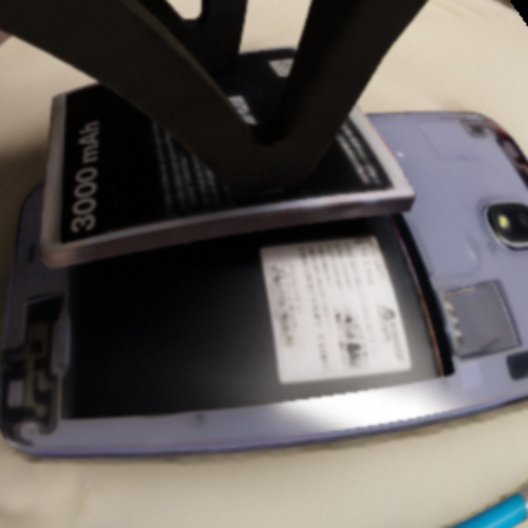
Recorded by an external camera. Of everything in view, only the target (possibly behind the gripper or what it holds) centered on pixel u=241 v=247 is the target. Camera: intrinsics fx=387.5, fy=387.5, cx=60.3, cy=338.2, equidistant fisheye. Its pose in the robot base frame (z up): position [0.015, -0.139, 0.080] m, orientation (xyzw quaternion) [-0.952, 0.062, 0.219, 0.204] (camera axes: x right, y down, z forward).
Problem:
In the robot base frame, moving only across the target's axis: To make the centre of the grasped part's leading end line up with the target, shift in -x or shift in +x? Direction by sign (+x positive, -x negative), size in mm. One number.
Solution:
-1.2
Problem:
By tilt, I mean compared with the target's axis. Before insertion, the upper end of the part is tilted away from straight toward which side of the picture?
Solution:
Right
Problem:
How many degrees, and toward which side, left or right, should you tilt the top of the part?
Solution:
3 degrees, left
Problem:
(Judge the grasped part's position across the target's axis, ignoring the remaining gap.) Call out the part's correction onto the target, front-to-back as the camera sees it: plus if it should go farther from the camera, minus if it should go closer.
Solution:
-29.3 mm
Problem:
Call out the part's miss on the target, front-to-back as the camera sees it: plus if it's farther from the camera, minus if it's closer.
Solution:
+29.3 mm
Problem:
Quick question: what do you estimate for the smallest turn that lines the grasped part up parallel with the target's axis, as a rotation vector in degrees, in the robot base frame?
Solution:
[0, -3, 0]
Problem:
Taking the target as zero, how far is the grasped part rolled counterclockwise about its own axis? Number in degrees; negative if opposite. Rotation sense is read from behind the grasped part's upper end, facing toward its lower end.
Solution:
2
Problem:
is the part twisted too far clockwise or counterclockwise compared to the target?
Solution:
counterclockwise
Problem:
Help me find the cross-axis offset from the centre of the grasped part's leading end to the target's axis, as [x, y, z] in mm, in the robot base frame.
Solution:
[-1.2, -29.5, 0.0]
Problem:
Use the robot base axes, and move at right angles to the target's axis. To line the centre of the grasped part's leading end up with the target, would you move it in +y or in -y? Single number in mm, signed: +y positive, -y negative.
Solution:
-29.5
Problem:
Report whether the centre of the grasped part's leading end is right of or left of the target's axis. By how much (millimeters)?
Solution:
3.4 mm left
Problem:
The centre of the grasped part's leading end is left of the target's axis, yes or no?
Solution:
yes
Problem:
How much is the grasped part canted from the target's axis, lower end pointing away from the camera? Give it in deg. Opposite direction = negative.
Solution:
0
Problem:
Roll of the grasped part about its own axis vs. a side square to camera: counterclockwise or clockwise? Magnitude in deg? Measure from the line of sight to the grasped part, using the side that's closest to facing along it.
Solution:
6° counterclockwise
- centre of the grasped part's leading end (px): (206, 134)
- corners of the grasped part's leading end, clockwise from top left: (58, 108), (305, 57), (412, 212), (48, 271)
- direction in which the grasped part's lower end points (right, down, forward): [0.40, 0.37, 0.84]
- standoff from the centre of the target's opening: 7.0 mm
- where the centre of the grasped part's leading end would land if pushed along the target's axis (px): (210, 155)
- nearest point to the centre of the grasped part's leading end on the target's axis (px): (239, 227)
